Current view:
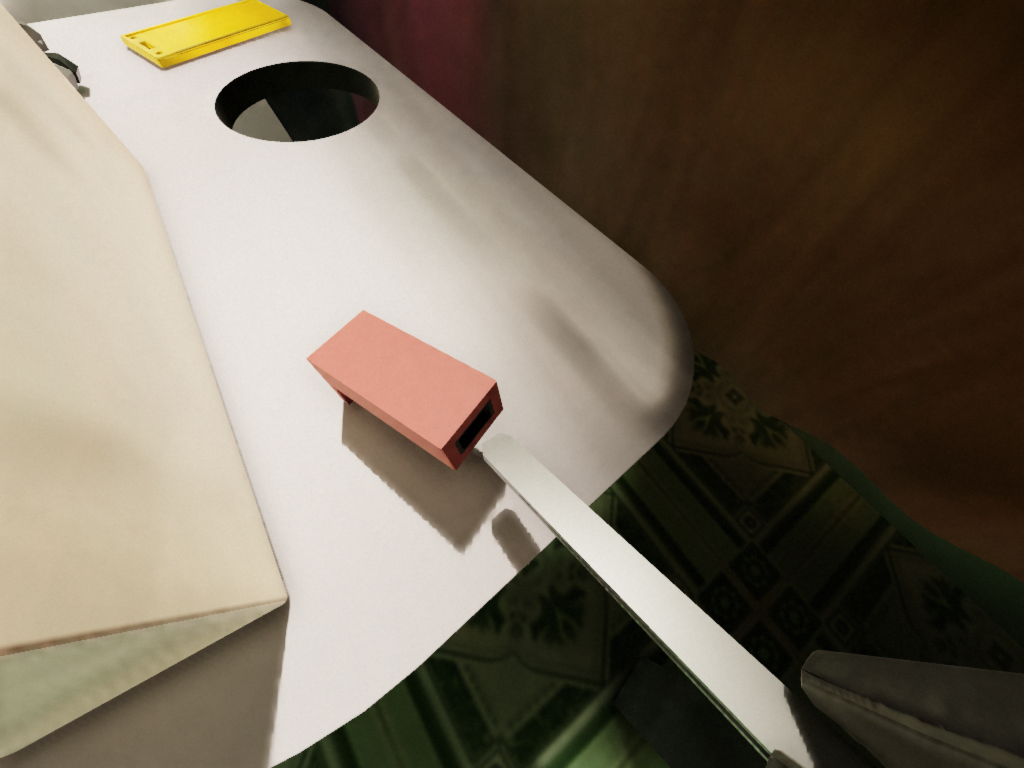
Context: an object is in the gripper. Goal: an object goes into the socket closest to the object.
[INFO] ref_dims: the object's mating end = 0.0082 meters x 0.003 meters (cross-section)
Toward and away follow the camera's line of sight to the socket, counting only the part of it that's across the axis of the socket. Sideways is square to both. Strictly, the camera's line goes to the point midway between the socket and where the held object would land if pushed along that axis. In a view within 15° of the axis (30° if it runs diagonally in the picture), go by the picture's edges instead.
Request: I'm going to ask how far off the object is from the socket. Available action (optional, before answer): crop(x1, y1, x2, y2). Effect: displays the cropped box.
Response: crop(420, 340, 620, 540)
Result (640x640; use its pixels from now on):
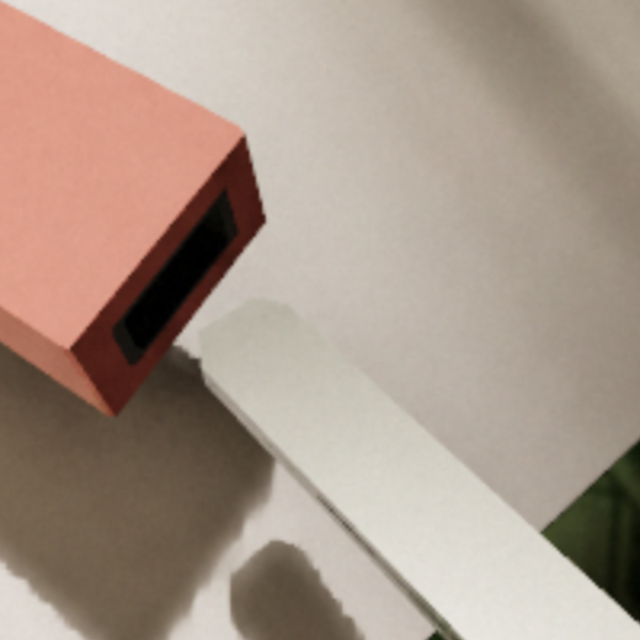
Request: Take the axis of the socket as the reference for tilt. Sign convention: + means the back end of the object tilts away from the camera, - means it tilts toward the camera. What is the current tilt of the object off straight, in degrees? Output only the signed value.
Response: -12
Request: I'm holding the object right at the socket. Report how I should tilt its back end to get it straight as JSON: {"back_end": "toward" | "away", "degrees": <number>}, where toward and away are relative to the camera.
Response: {"back_end": "away", "degrees": 12}
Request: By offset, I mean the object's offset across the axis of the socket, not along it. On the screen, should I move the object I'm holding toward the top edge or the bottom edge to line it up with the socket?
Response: top
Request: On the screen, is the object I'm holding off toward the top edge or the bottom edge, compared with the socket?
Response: bottom
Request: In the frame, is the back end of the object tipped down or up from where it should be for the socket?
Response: down
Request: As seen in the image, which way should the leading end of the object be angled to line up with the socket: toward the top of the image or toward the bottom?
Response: bottom
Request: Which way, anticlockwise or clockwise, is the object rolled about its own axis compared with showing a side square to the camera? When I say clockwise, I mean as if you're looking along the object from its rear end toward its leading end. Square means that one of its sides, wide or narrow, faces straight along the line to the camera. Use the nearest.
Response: clockwise
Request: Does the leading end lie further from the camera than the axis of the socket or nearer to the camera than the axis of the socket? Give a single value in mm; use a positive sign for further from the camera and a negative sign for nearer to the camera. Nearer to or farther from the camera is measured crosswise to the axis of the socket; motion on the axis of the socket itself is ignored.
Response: 4.0
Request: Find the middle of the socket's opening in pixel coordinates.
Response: x=178, y=278
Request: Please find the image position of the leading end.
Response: x=225, y=321
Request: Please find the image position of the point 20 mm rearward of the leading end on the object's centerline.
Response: x=412, y=509
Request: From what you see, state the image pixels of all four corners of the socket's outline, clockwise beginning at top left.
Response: x=217, y=202, x=229, y=240, x=140, y=354, x=122, y=321
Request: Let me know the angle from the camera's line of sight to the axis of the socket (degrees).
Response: 66 deg
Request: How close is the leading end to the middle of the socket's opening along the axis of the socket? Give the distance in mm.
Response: 3.3 mm
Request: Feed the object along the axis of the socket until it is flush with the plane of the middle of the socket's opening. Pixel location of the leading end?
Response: x=190, y=300
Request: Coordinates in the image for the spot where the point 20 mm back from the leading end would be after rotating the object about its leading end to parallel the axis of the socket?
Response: x=460, y=466
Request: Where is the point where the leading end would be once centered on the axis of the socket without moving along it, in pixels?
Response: x=214, y=300
